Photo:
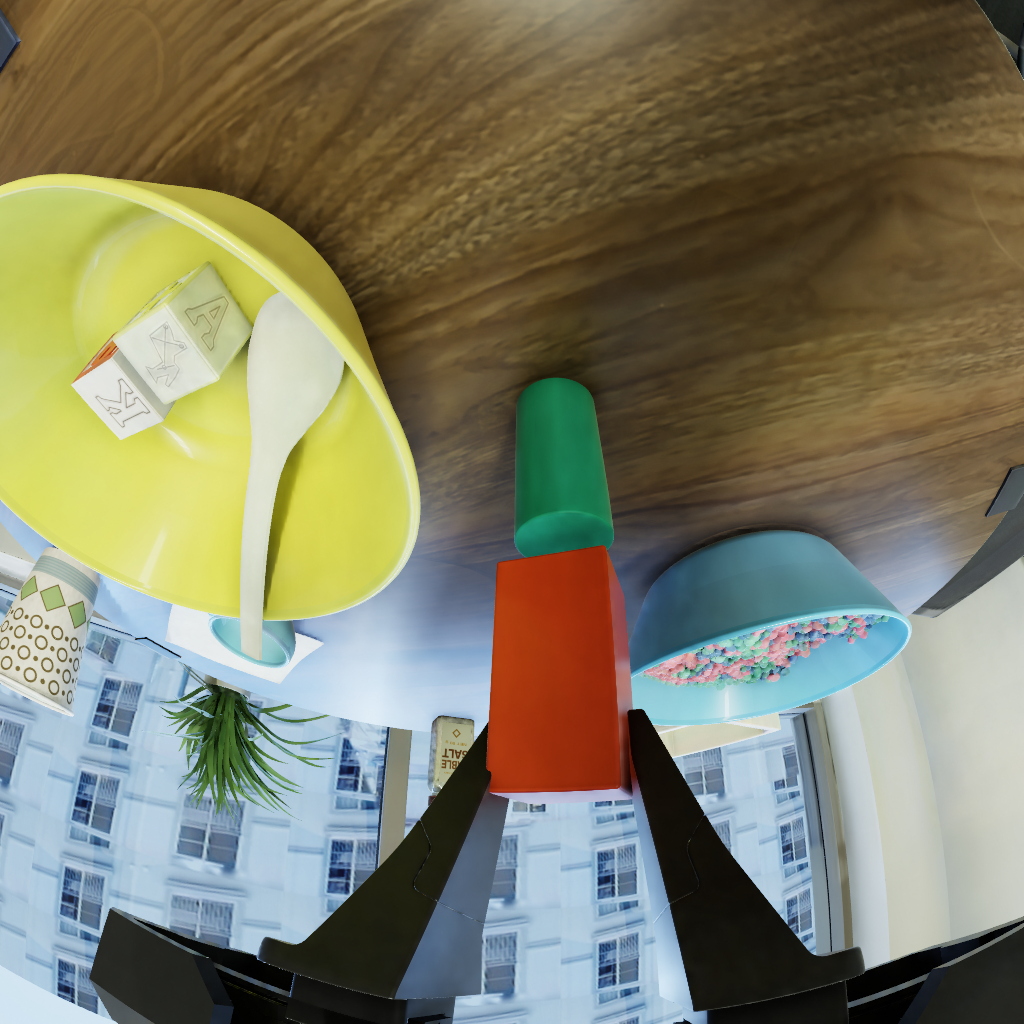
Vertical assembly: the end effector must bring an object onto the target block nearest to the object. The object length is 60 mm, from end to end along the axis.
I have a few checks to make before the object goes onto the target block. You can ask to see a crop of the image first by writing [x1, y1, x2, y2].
[300, 510, 690, 900]
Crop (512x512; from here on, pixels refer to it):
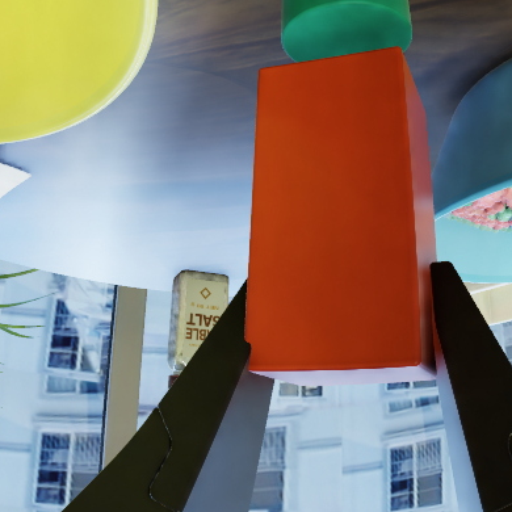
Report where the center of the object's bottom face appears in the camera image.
(346, 90)
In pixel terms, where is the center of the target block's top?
(347, 41)
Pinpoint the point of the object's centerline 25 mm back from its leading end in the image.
(349, 201)
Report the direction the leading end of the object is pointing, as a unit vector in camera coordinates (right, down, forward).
[0.03, -0.80, 0.60]
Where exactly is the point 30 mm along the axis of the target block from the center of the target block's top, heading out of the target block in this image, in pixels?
(352, 170)
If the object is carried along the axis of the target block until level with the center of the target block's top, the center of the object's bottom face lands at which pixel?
(345, 49)
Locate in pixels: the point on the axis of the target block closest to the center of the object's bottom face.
(348, 83)
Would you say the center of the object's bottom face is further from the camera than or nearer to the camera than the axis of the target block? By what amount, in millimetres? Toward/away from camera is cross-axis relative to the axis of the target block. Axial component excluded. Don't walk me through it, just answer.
3.2 mm further
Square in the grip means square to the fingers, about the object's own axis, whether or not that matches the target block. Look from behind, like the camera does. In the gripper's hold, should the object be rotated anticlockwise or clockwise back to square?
It should be rotated clockwise by 10 degrees.
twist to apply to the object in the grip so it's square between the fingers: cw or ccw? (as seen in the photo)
cw
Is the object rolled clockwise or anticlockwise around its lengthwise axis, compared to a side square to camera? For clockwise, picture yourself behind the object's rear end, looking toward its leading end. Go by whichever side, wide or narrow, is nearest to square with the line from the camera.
Anticlockwise
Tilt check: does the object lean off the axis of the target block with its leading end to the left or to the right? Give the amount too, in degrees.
0°
